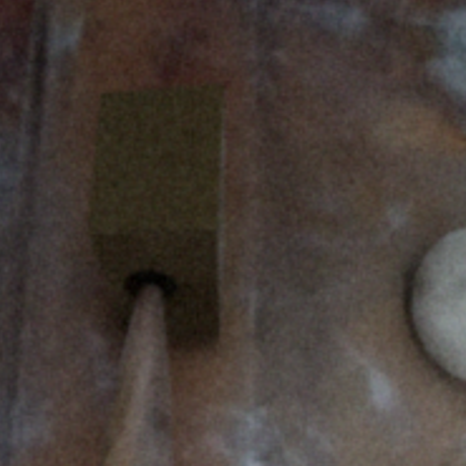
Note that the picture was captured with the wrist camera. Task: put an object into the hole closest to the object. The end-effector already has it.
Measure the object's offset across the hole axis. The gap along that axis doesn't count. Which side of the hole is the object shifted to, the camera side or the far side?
The camera side, 2.6 mm.
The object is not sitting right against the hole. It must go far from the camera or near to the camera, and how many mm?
Far from the camera, by 2.6 mm.
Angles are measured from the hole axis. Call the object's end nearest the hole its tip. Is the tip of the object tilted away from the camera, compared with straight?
Yes
